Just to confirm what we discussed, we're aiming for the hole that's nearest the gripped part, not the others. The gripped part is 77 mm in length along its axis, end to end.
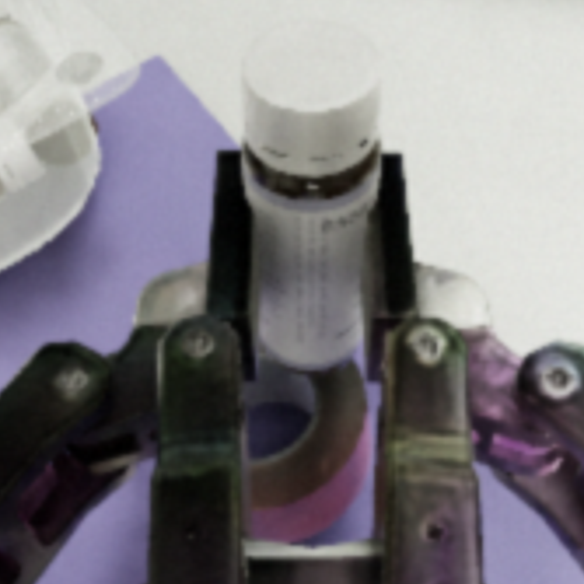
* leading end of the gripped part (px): [310, 334]
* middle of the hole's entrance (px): [258, 405]
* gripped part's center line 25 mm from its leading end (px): [310, 268]
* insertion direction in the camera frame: [0.14, 0.54, 0.83]
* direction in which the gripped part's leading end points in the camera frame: [0.03, 0.54, 0.84]
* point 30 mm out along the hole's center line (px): [234, 339]
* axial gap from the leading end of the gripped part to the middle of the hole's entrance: 13.5 mm
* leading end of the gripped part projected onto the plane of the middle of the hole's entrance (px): [317, 363]
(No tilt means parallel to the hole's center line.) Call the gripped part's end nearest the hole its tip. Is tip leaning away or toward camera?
away
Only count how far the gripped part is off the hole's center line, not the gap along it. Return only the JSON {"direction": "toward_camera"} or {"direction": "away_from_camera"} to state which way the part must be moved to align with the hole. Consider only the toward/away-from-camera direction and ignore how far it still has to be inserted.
{"direction": "toward_camera"}
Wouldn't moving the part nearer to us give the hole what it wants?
Yes
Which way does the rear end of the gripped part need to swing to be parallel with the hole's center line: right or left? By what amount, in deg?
6.3° left
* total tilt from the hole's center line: 6.5°
